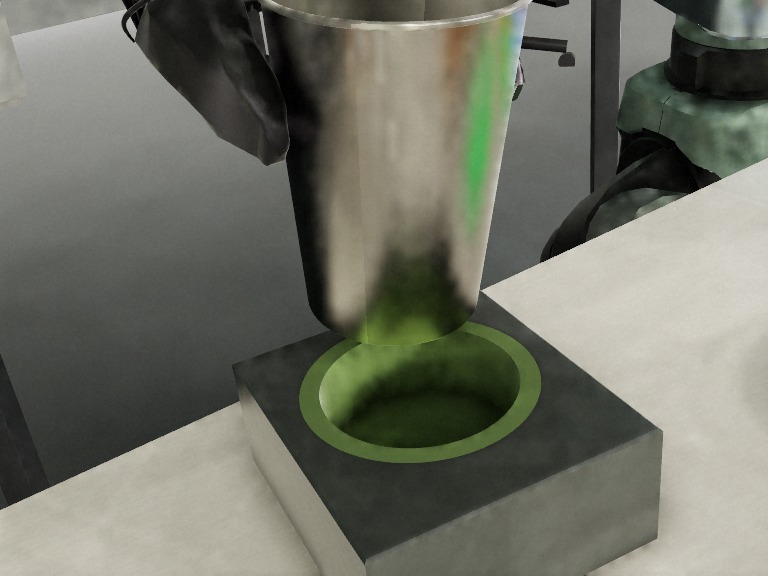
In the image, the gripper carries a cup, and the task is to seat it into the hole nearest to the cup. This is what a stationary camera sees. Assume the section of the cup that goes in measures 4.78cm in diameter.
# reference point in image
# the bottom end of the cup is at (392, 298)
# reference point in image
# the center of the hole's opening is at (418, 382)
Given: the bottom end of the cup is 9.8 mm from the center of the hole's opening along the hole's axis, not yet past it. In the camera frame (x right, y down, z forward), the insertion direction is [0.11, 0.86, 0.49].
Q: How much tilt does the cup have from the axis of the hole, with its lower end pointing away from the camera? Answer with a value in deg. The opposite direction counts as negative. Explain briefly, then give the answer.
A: If it were straight, the cup would be seen about 60° from end-on
It's seen about 56° from end-on
Its rear end leans 60 - 56 = 4° nearer to the camera, so its lower end points further from the camera
Final answer: +4

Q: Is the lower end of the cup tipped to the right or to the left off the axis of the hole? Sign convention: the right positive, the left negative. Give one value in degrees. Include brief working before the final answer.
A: Lower end at (392, 298)
50 mm back along its center line: (393, 120)
If it were straight, that would be at (371, 117)
The difference has a component of 21.6 px to the right
At about 4.24 px/mm, that's 21.6 / 4.24 = 5.1 mm
Its rear end leans asin(5.1 / 50) = 6° that way, so its lower end points to the left
Final answer: -6

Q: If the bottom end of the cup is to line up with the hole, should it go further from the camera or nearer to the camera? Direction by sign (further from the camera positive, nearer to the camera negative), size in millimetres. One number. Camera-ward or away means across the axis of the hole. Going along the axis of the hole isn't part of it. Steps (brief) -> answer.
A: Lower end at (392, 298), hole at (418, 382)
Gap along the axis ≈ 9.8 mm
Pushed straight in, it lands at (396, 329)
Its miss has a component of 55.4 px further from the camera
Scale that way ≈ 2.17 px/mm
Offset = 55.4 / 2.17 = 25.5 mm
Final answer: -25.5

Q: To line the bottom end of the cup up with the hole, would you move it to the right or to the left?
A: right

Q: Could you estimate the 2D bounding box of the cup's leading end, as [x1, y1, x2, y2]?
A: [308, 254, 477, 348]

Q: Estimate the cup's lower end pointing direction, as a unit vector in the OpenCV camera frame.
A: [0.00, 0.84, 0.55]

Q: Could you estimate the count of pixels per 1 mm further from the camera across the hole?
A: 2.4
